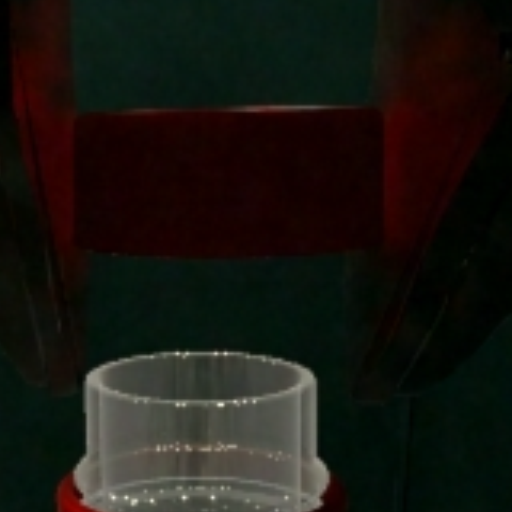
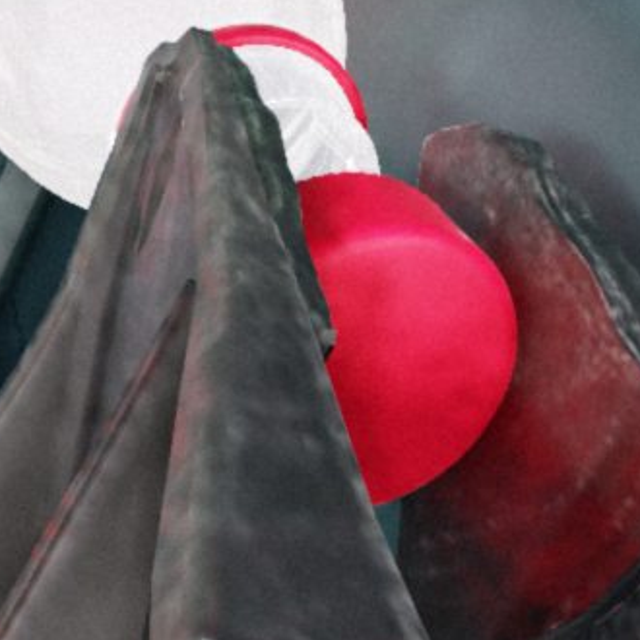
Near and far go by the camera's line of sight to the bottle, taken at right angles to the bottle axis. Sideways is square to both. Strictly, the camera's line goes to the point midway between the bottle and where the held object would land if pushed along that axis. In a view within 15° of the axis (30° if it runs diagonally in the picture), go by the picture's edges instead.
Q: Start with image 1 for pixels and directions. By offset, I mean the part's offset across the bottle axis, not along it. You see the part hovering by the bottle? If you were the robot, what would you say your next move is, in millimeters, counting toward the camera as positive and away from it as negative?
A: -5 mm
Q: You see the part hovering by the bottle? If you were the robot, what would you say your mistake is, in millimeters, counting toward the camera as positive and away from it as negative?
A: +5 mm
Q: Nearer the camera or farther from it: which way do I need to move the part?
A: Farther from it.
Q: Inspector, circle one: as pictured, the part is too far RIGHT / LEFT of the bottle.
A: Right
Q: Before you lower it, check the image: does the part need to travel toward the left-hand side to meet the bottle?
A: Yes
